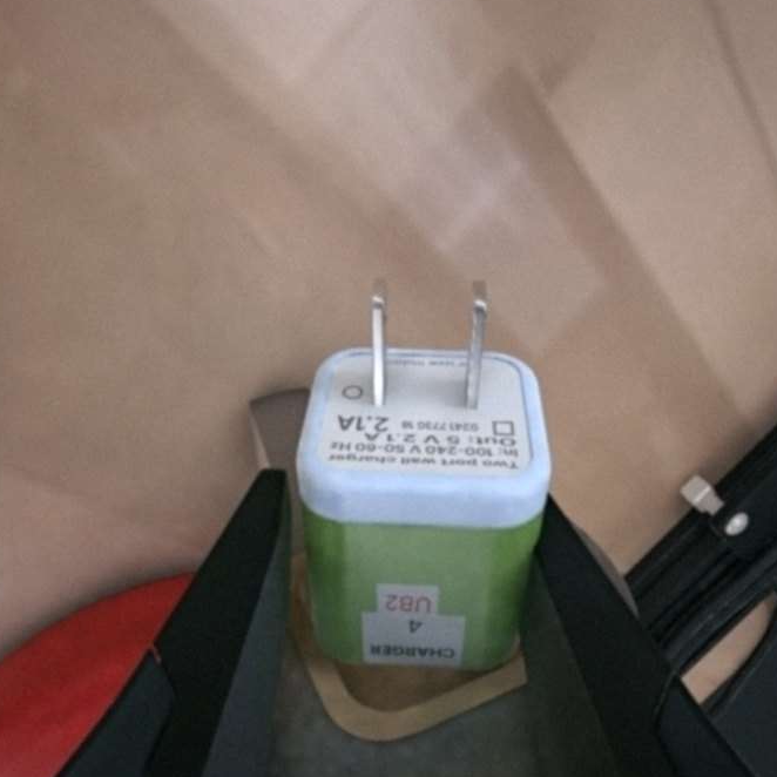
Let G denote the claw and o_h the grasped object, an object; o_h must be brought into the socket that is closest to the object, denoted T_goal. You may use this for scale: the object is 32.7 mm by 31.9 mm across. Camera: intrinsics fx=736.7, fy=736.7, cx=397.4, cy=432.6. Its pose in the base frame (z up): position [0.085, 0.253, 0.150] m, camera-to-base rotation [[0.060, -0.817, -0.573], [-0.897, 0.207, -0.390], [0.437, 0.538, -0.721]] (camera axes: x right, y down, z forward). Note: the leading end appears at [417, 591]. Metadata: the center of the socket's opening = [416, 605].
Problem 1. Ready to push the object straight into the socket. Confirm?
Not yet. Tilt the object's rear end 2° away from the camera, pivoting on its leading end. Twist it 29° counterclockwise, as seen from its rear end. Then guide it straight in.
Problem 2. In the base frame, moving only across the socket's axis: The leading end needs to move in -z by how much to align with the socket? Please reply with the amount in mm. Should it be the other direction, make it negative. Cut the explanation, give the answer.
0.1
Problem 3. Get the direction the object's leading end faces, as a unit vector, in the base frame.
[-1.00, -0.08, -0.04]
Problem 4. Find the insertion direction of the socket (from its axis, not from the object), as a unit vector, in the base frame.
[-1.00, -0.07, 0.00]
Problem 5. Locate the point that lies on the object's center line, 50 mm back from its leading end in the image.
[427, 340]
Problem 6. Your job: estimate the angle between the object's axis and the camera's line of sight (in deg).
39°
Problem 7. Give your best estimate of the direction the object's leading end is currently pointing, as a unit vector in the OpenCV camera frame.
[-0.01, 0.78, 0.63]
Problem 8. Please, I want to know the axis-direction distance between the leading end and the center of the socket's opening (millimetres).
3.6 mm
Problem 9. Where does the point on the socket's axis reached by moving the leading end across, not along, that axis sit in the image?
[417, 591]
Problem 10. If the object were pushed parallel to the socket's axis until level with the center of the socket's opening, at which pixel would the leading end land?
[417, 605]
